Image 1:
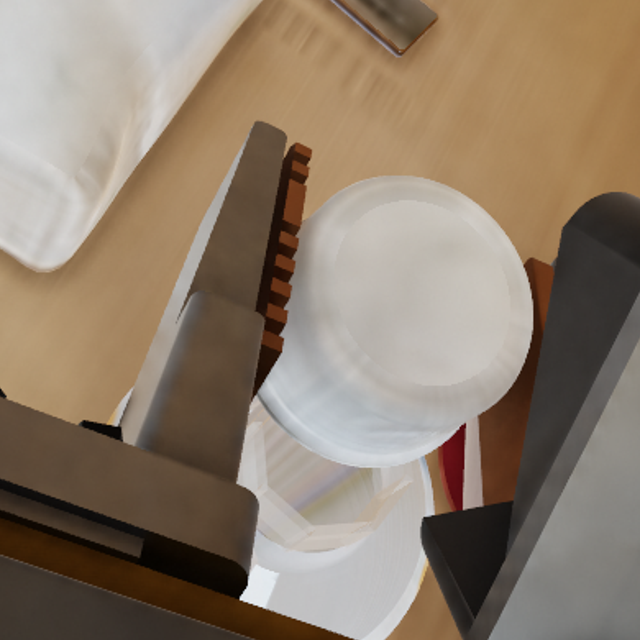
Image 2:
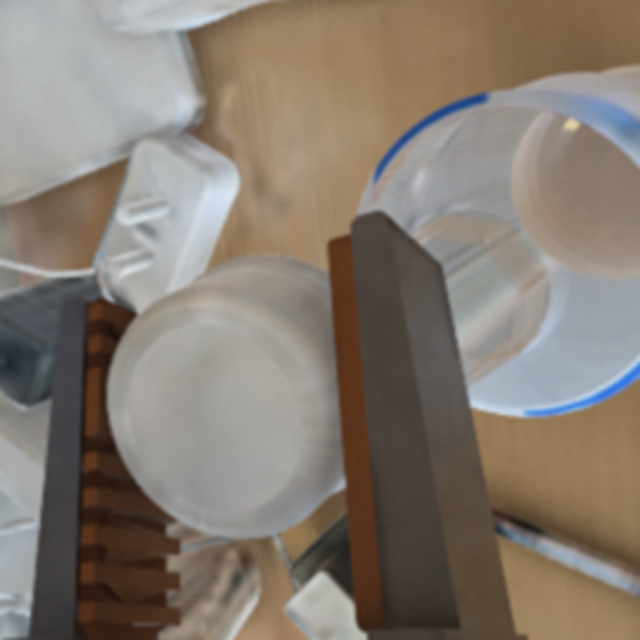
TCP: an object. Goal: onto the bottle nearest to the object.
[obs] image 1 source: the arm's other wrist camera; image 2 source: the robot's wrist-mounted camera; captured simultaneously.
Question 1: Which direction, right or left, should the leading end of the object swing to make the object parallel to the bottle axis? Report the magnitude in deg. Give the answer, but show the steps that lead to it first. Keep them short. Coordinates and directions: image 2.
Leading end at [274, 377]
10 mm back along its center line: [239, 400]
If it were straight, that would be at [233, 403]
The difference has a component of 5.8 px right
At about 8.0 px/mm, that's 5.8 / 8.0 = 0.7 mm
Its back end leans asin(0.7 / 10) = 4° that way, so its leading end points left
Answer: right, 4 degrees
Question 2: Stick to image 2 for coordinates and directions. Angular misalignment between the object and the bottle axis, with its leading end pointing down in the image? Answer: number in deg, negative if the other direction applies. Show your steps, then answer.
Leading end at [274, 377]
10 mm back along its center line: [239, 400]
If it were straight, that would be at [233, 403]
The difference has a component of 3.7 px up in the image
At about 8.35 px/mm, that's 3.7 / 8.35 = 0.4 mm
Its back end leans asin(0.4 / 10) = 2° that way, so its leading end points down in the image
Answer: 2
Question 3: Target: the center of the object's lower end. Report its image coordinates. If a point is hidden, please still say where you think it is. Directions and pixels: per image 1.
[361, 338]
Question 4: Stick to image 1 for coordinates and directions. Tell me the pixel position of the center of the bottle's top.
[334, 451]
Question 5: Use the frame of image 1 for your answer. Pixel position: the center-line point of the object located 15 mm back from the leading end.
[417, 296]
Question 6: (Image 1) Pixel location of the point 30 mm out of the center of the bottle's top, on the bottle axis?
[406, 394]
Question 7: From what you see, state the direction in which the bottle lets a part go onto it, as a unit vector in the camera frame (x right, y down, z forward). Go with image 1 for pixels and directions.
[-0.37, 0.39, 0.84]
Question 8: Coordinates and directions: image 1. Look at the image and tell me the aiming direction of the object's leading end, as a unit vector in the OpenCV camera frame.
[-0.45, 0.38, 0.81]
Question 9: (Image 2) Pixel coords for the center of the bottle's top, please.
[443, 308]
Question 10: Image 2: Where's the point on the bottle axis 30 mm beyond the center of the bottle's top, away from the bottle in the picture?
[365, 365]
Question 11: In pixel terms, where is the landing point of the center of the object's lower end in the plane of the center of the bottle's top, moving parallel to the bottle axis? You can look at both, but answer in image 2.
[385, 307]
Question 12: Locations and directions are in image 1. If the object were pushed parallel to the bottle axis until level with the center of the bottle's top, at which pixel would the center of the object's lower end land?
[280, 418]
